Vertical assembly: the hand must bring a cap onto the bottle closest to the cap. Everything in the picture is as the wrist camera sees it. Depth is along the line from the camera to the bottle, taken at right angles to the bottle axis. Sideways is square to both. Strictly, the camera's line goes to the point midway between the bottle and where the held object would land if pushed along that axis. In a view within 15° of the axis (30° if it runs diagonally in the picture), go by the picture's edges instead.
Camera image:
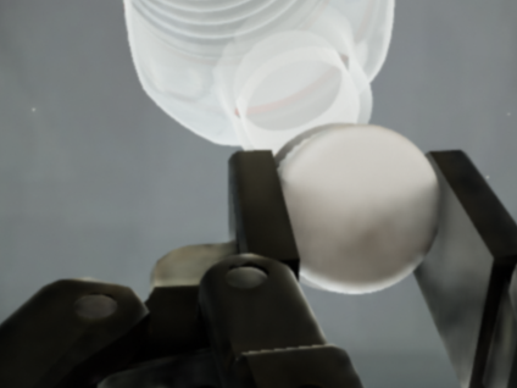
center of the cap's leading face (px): (338, 207)
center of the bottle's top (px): (302, 114)
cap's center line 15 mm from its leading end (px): (357, 209)
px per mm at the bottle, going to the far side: 4.6
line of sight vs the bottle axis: 30 degrees
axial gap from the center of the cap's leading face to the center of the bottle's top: 33.2 mm
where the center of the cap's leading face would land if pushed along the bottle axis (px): (298, 113)
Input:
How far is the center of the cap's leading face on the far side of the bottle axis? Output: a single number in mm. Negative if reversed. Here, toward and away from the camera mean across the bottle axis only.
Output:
-0.5
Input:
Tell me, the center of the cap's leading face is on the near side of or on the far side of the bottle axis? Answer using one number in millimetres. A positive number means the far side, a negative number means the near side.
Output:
-0.5
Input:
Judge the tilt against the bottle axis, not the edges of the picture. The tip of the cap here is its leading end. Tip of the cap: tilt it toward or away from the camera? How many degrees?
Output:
Toward, 30°
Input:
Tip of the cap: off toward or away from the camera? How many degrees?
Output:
Away, 30°
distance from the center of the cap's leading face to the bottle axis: 0.8 mm
